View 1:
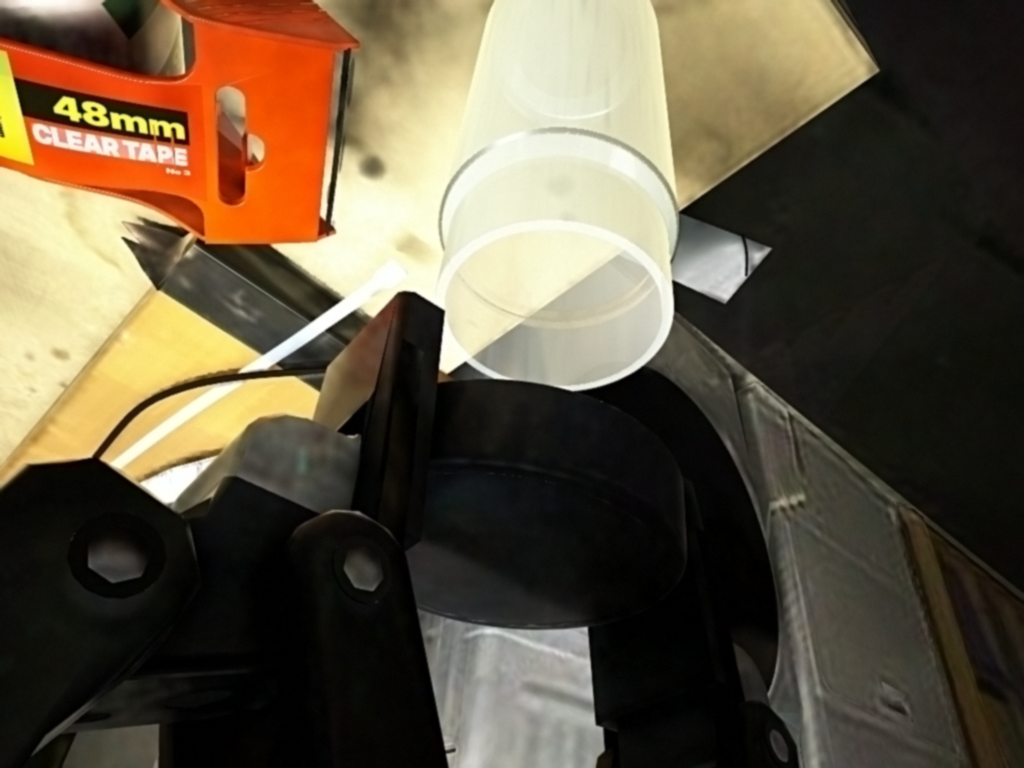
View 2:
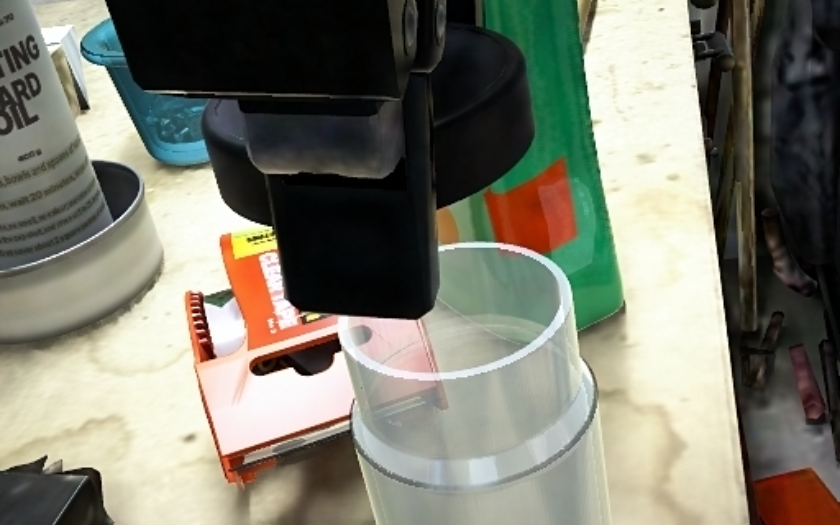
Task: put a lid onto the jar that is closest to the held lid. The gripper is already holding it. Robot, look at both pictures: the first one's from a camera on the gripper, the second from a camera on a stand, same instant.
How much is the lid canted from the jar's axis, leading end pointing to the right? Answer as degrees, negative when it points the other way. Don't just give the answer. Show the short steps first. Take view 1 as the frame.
Leading end at (509,487)
10 mm back along its center line: (502,548)
If it were straight, that would be at (503,548)
The difference has a component of 1.2 px to the left
At about 7.06 px/mm, that's 1.2 / 7.06 = 0.2 mm
Its tail end leans asin(0.2 / 10) = 1° that way, so its leading end points to the right
Final answer: 1
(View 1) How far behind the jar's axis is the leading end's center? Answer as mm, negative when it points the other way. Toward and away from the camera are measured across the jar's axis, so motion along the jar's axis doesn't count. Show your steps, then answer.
View 1: leading end at (509,487), jar at (552,316)
View 2: leading end at (376,151), jar at (453,304)
Let g be the gap along the axis, d the offset away from view 1's camera, and s the offset to the right in view 1
s ≈ -4.5 mm
In view 1 it looks 25.9 mm out along the axis: 0.7 g + 0.71 d + 0.02 s = 25.9
In view 2 it looks 26.4 mm out along the axis: 0.83 g - 0.25 d - 0.5 s = 26.4
Solving: g = 30.9 mm, d = 6.1 mm
Final answer: 6.1
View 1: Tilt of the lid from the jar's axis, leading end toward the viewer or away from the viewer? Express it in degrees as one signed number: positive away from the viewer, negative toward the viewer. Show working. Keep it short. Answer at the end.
If it were straight, the lid would be seen about 59° from end-on
It's seen about 58° from end-on
Its tail end leans 59 - 58 = 1° toward the viewer, so its leading end points away from the viewer
Final answer: 1
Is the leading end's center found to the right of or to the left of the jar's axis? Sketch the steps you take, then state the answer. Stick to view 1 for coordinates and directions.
Leading end at (509,487), jar at (552,316)
Gap along the axis ≈ 30.9 mm
Pushed straight on, it lands at (524,338)
Its miss has a component of 25.8 px to the left
Scale that way ≈ 5.7 px/mm
Offset = 25.8 / 5.7 = 4.5 mm
Final answer: left
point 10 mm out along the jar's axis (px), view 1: (549,360)
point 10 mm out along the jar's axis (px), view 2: (443,256)
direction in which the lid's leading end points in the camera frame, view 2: [0.18, 0.84, 0.51]
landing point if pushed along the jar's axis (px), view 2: (410,308)
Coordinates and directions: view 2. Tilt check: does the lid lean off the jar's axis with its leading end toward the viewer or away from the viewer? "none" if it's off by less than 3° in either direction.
none
